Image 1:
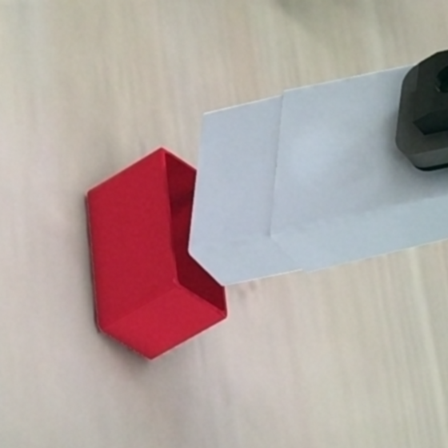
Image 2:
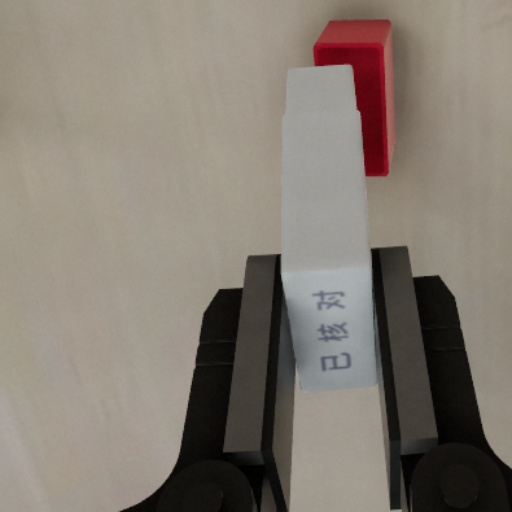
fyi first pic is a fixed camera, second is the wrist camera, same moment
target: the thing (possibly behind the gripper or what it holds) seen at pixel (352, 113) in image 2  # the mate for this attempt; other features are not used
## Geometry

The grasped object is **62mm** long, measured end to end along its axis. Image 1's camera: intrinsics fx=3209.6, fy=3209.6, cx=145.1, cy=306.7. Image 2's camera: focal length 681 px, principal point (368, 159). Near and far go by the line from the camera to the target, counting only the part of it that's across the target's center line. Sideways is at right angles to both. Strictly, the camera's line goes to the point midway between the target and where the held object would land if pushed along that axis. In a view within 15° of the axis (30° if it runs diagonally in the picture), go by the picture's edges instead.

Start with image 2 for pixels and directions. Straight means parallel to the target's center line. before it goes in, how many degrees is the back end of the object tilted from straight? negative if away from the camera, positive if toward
-7°
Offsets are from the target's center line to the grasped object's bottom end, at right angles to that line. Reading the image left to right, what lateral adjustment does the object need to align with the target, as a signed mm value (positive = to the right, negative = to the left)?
+5 mm
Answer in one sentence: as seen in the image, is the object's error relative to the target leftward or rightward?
Its error is leftward.
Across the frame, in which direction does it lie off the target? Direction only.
left
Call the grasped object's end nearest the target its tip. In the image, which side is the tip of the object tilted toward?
Left
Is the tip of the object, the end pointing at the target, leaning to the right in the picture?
No
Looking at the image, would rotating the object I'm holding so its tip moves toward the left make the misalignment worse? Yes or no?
Yes
